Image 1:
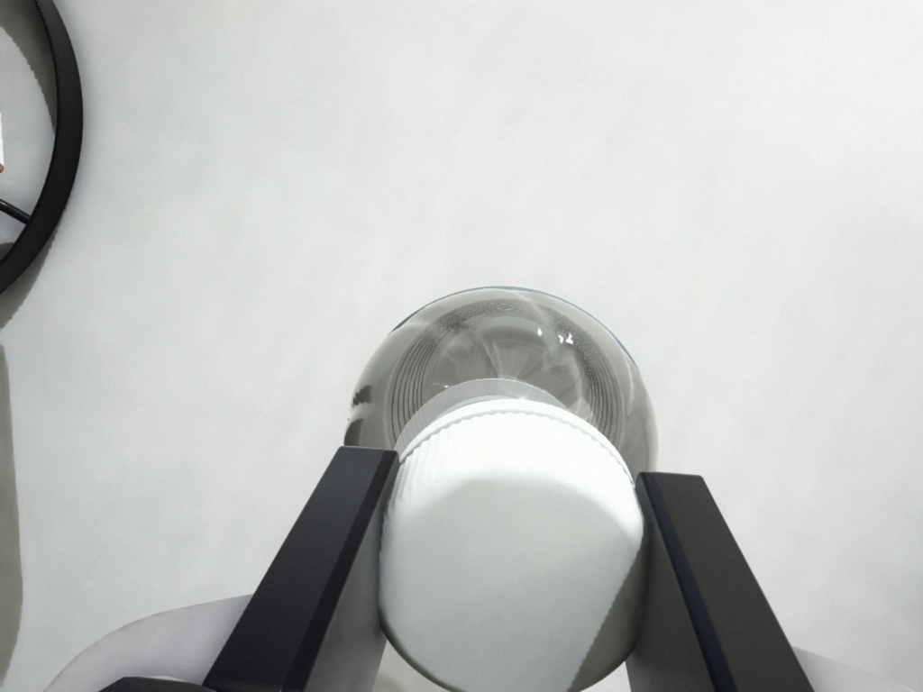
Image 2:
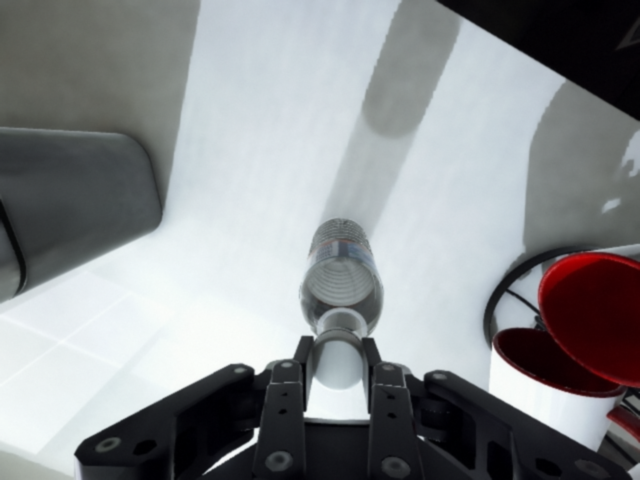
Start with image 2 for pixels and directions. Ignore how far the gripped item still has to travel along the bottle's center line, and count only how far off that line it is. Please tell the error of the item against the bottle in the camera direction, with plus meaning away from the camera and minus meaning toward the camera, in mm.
+0.7 mm

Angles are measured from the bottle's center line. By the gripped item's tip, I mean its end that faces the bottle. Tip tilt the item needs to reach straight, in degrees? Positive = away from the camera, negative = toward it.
-15°

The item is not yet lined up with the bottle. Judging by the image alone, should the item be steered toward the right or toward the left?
Toward the right

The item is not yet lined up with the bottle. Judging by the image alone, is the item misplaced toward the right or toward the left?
Toward the left

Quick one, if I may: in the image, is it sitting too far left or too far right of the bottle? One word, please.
left
